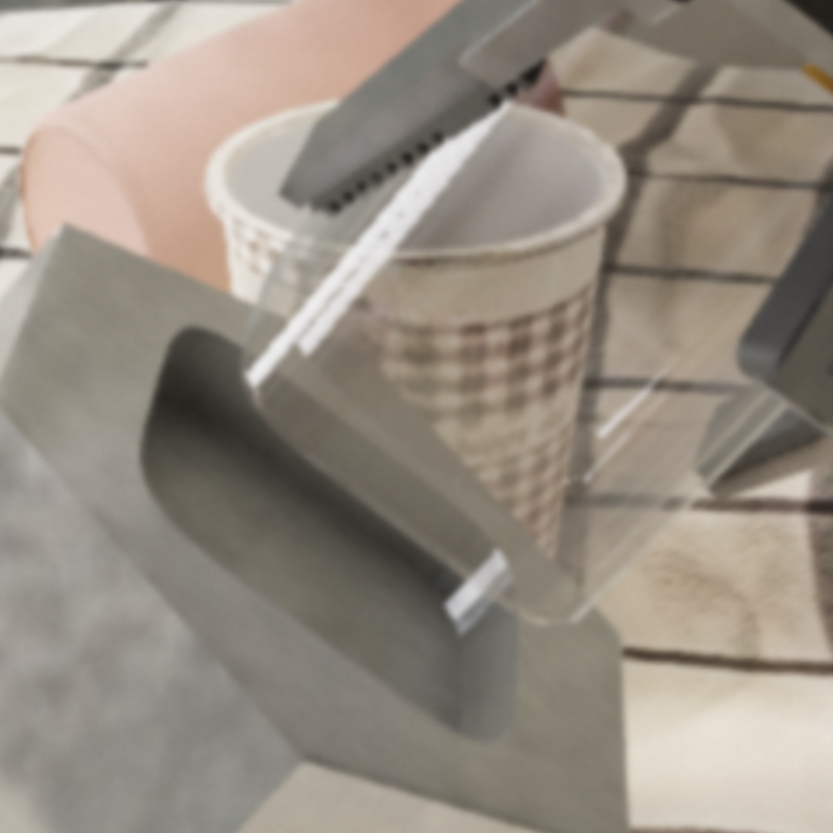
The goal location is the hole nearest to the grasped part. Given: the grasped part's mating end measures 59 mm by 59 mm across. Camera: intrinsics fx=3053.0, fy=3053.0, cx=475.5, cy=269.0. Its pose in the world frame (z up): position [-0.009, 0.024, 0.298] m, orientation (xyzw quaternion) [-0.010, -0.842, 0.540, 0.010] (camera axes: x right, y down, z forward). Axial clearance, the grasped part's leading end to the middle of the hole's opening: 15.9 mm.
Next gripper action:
Turn the grasped part 3 degrees counterclockwise, as seen from its back end. Then push it straight in.
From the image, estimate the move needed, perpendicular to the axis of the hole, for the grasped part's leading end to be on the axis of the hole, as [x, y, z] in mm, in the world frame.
[0.2, 0.7, 0.2]
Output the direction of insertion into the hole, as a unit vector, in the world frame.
[0.63, 0.00, -0.78]
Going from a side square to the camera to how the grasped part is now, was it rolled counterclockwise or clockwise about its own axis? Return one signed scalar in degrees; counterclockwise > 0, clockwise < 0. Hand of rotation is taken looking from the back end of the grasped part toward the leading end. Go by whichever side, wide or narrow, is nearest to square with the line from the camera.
+12
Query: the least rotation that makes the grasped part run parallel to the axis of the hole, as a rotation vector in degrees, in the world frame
[-1, -1, -1]
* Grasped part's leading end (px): [412, 445]
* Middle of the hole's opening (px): [339, 526]
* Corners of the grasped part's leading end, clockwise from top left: [273, 252], [577, 485], [566, 660], [221, 399]
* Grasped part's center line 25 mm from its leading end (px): [527, 314]
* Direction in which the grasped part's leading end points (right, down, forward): [-0.63, 0.72, 0.29]
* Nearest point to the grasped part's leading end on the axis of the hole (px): [411, 447]
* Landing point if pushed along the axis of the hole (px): [340, 524]
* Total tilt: 1 degree
